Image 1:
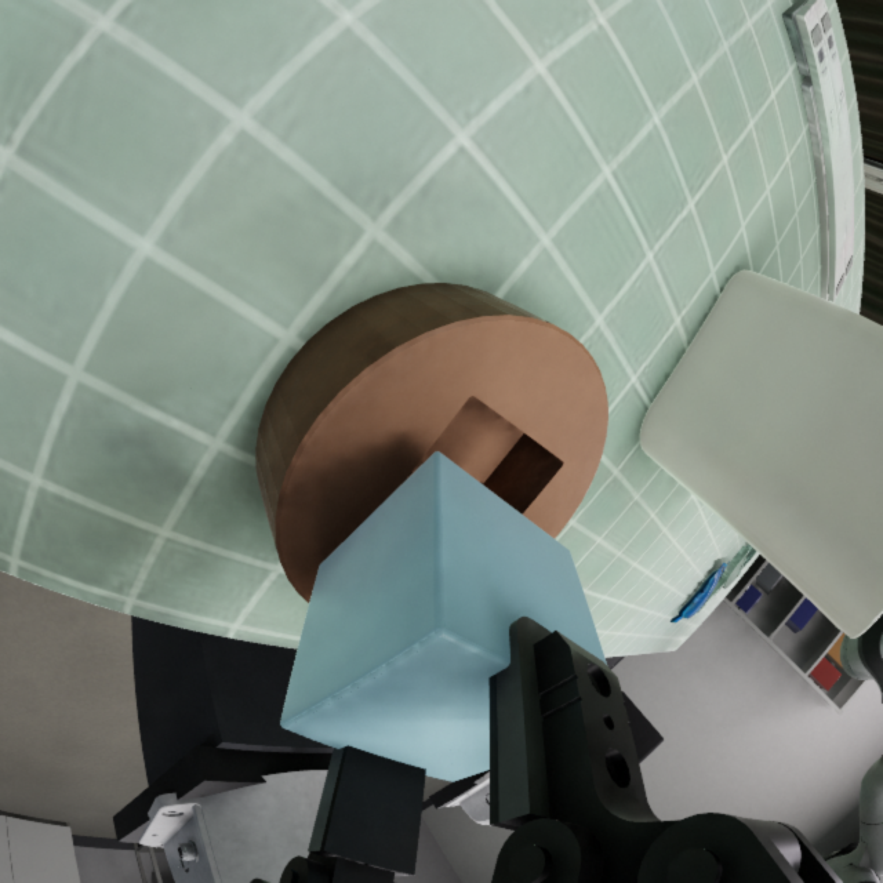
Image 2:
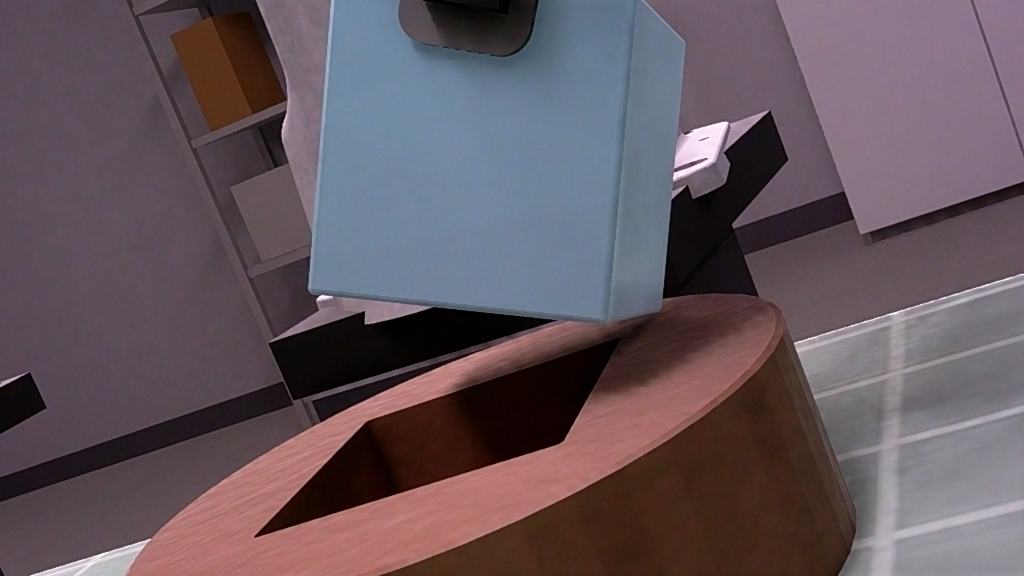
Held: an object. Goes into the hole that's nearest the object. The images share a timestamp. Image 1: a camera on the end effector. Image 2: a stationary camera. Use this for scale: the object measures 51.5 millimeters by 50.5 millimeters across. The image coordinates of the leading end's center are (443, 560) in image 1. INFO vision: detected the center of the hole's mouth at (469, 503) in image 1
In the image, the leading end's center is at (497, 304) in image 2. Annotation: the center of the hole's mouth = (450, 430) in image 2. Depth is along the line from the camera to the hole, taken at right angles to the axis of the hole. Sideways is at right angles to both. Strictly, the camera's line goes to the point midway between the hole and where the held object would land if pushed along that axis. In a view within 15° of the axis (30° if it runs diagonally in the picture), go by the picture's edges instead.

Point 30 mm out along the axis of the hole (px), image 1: (524, 568)
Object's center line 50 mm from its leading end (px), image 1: (448, 726)
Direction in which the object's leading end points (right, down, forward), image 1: [-0.01, -0.48, 0.88]
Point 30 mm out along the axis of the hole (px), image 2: (383, 271)
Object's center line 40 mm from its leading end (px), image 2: (516, 77)
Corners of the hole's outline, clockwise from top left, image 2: (366, 420), (622, 336), (562, 443), (251, 539)
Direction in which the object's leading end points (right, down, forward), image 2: [-0.09, 1.00, 0.05]
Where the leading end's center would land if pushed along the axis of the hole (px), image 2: (530, 386)
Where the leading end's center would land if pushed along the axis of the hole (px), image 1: (418, 523)

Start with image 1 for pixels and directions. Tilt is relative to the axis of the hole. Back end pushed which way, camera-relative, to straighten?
Away from the camera.

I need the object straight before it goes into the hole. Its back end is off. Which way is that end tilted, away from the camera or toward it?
Toward the camera.

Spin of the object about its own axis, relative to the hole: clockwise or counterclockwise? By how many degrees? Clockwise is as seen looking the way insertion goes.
Clockwise, 0.3°

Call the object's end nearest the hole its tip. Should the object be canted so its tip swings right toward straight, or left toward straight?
Left

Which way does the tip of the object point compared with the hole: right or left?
Right

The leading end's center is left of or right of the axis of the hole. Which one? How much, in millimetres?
Left, 16.2 mm

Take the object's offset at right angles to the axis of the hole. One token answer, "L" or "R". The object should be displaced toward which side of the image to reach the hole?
R

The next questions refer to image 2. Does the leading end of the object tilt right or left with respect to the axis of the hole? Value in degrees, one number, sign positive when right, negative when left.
-27.2

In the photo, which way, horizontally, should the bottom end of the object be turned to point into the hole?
Right
